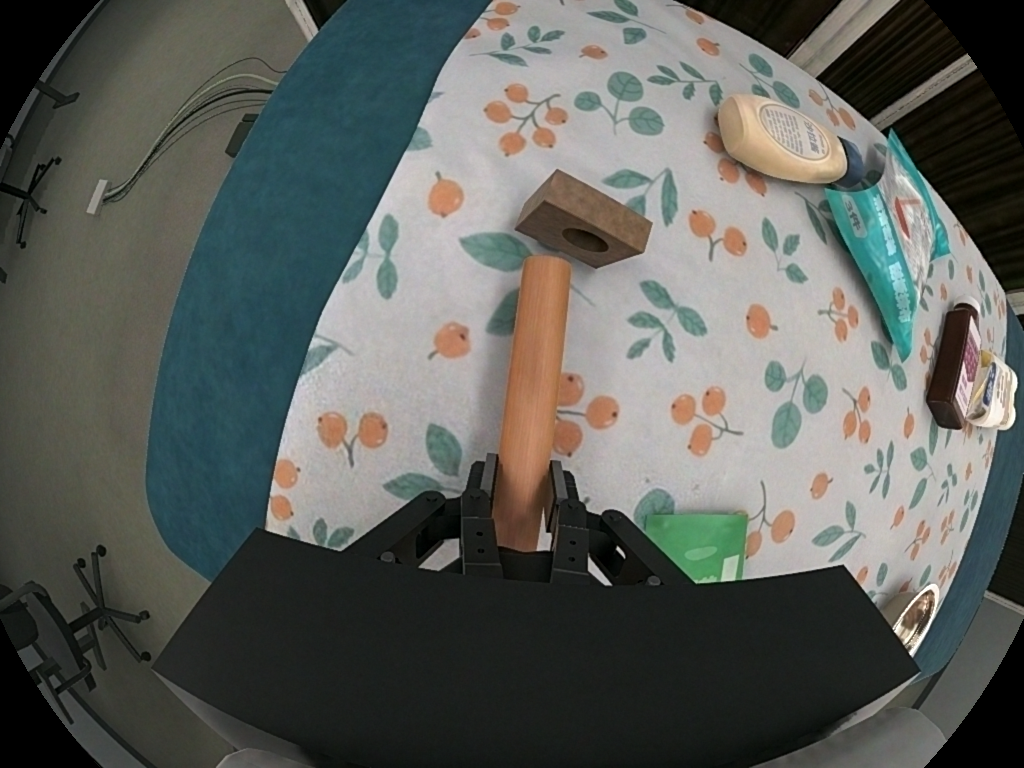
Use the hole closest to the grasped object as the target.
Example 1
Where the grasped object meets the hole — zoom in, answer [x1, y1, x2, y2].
[410, 160, 710, 460]
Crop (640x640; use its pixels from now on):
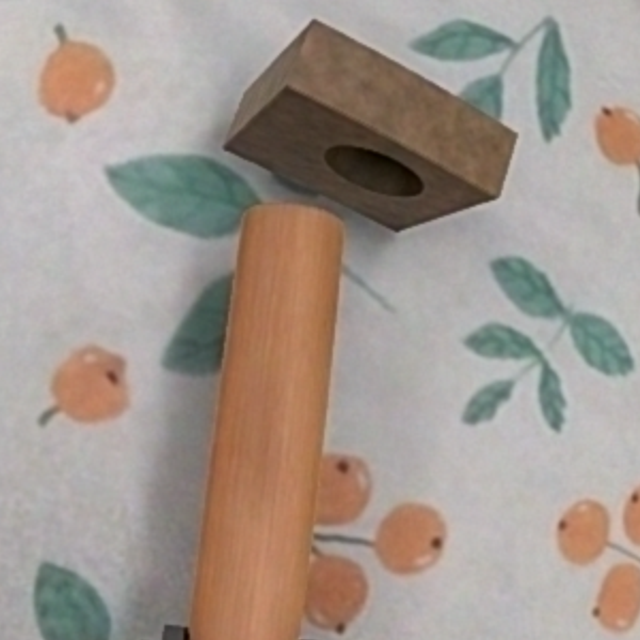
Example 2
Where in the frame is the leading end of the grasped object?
(294, 219)
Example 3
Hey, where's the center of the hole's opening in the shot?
(373, 172)
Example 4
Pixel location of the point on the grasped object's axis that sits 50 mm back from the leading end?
(271, 410)
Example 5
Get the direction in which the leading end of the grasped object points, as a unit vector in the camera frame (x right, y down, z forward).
[0.12, -0.99, 0.02]
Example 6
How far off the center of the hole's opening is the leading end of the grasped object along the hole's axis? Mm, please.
19.1 mm
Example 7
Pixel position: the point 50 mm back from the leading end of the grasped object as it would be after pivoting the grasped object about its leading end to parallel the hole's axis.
(227, 400)
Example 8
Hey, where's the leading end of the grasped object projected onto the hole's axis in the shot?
(351, 236)
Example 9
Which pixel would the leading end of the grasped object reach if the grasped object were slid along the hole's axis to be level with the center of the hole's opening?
(317, 155)
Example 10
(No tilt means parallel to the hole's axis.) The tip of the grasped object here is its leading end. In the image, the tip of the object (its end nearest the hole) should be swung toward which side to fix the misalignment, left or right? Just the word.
right
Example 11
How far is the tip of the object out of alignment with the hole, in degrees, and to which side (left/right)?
13.0 degrees, left
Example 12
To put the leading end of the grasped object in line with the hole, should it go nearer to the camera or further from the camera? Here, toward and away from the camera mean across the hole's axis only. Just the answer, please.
Nearer
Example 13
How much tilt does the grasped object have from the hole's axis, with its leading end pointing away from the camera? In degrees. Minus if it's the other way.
+1.9
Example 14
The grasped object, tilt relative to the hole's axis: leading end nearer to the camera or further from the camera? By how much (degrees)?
Further, 1.9 deg
